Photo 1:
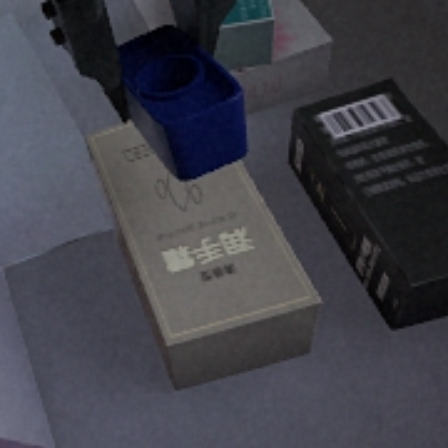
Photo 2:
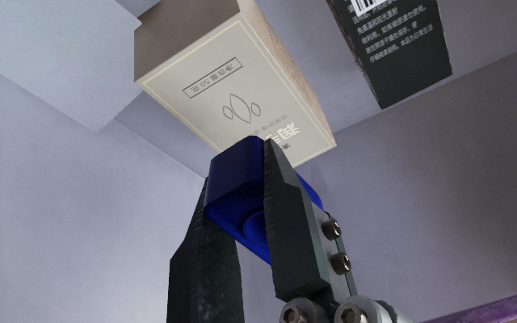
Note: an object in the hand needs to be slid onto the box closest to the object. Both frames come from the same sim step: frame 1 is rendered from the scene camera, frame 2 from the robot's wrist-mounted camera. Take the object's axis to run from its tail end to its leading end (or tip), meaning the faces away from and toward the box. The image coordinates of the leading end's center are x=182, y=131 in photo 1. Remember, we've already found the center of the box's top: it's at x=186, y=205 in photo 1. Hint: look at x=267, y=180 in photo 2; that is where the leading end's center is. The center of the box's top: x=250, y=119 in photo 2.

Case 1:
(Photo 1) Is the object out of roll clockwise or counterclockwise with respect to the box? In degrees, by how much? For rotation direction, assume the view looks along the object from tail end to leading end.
counterclockwise, 6 degrees

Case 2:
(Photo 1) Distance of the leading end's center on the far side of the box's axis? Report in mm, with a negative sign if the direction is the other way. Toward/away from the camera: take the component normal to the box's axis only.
4

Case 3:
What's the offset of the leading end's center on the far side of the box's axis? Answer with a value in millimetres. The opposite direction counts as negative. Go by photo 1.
4

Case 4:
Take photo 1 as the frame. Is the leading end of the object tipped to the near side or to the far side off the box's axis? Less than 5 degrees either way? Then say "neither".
near side

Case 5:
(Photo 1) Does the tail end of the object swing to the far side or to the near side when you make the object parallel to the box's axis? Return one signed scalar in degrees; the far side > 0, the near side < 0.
-11

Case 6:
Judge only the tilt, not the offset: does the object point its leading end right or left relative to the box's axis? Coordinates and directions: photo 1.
right

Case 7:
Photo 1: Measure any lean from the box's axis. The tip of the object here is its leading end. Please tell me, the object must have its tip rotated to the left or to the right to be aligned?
To the left.
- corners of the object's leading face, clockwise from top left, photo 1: x=121, y=110, x=184, y=81, x=255, y=156, x=180, y=189
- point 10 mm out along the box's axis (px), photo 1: x=185, y=190
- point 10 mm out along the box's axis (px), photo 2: x=254, y=135
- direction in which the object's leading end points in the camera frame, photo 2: [-0.04, -0.67, 0.74]
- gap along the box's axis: 38 mm
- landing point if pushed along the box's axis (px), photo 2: x=250, y=112
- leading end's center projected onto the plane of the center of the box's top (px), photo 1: x=188, y=195

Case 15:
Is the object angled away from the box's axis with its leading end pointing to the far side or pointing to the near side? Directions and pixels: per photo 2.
far side

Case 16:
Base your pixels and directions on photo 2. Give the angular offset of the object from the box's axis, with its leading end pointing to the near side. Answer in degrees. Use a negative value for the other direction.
-10
